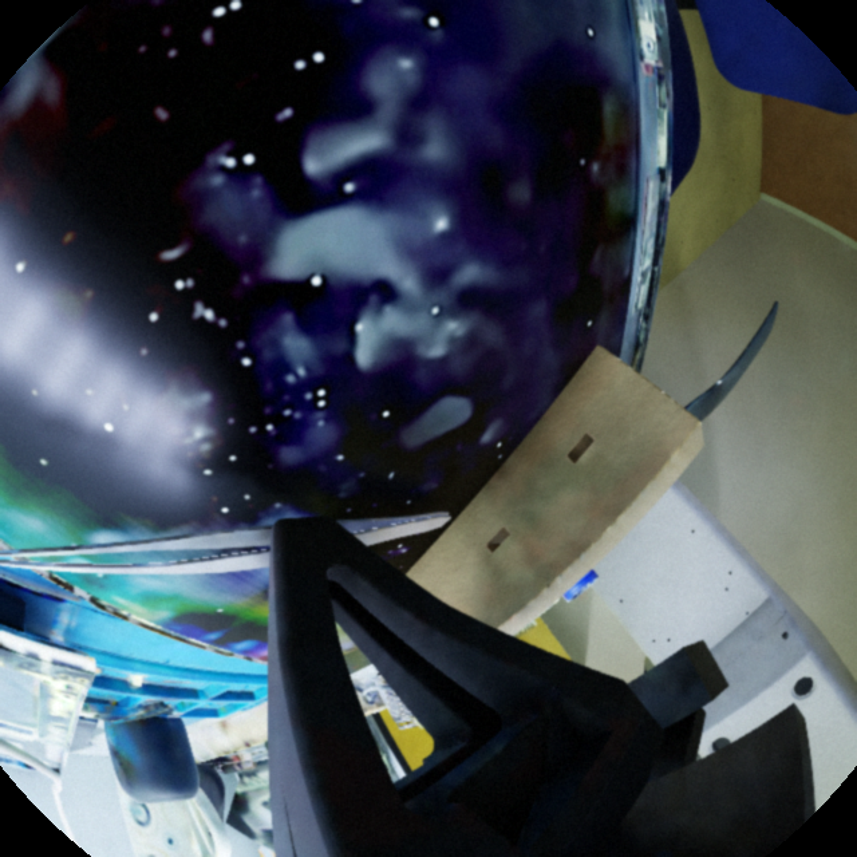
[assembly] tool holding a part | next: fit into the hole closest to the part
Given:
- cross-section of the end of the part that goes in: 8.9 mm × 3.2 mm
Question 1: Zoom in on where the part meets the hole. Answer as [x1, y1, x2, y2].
[330, 400, 550, 620]
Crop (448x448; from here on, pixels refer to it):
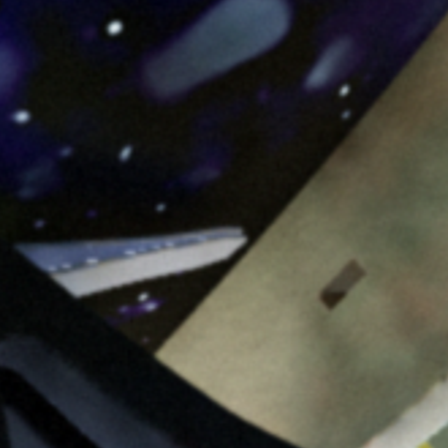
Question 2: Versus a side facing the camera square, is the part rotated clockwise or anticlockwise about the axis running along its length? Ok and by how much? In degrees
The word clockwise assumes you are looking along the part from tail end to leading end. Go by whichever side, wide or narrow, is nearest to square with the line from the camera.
25 degrees anticlockwise
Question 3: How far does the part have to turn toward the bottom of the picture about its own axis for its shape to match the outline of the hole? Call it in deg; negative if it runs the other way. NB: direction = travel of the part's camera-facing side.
-8
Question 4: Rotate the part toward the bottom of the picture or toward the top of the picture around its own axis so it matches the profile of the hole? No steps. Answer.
Up
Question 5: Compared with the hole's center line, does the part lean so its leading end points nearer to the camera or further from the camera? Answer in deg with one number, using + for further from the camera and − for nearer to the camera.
0
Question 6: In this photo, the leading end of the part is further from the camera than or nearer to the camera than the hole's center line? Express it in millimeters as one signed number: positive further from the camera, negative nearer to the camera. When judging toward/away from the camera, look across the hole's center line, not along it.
10
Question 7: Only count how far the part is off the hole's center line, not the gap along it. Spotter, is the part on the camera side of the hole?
No
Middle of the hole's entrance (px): (341, 284)
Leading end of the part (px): (233, 242)
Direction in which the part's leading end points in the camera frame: [0.67, 0.06, 0.74]
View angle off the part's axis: 40 degrees
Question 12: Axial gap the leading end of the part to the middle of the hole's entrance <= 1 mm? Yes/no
No
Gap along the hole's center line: 16 mm
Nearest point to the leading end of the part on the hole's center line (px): (282, 286)
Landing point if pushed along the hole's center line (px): (294, 245)
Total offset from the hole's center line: 12 mm
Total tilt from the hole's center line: 9 degrees
